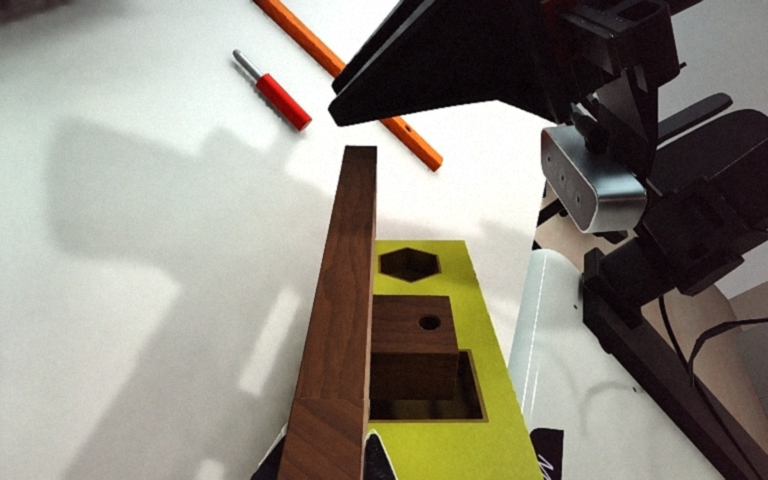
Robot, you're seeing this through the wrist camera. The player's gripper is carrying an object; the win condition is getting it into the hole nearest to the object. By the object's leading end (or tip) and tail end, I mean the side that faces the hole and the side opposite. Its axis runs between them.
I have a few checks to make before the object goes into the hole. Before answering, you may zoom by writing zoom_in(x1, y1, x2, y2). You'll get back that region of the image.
zoom_in(280, 190, 570, 480)
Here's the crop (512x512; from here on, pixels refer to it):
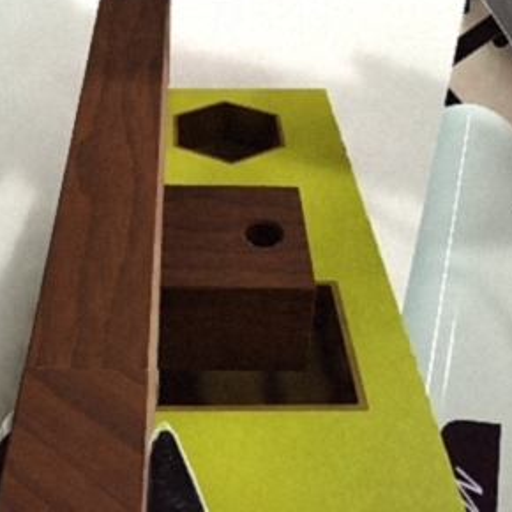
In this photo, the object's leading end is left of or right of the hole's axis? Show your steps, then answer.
Leading end at (214, 313), hole at (250, 340)
Gap along the axis ≈ 3.0 mm
Pushed straight in, it lands at (213, 325)
Its miss has a component of 37.7 px left
Scale that way ≈ 5.27 px/mm
Offset = 37.7 / 5.27 = 7.2 mm
Answer: Left
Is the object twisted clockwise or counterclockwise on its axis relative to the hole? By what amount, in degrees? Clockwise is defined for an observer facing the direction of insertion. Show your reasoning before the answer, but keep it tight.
Across its leading end, its midline runs from (130, 311) to (298, 314)
Matched to the hole, that would run from (130, 312) to (297, 313)
So it's rolled about 1° clockwise
Answer: 1° clockwise
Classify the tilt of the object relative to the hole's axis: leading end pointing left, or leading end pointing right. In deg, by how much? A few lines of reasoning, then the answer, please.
Leading end at (214, 313)
50 mm back along its center line: (224, 88)
If it were straight, that would be at (220, 79)
The difference has a component of 4.6 px right
At about 6.16 px/mm, that's 4.6 / 6.16 = 0.7 mm
Its tail end leans asin(0.7 / 50) = 1° that way, so its leading end points left
Answer: 1° left
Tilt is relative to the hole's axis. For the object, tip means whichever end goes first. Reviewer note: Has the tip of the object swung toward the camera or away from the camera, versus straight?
The tip has swung 3° away from the camera.
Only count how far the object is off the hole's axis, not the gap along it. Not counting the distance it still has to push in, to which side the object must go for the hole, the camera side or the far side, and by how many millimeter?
To the camera side, 3.4 mm.
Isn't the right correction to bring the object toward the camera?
Yes
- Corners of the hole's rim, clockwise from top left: (158, 285), (330, 284), (359, 404), (156, 405)
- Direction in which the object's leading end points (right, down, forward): [-0.02, 0.86, 0.52]
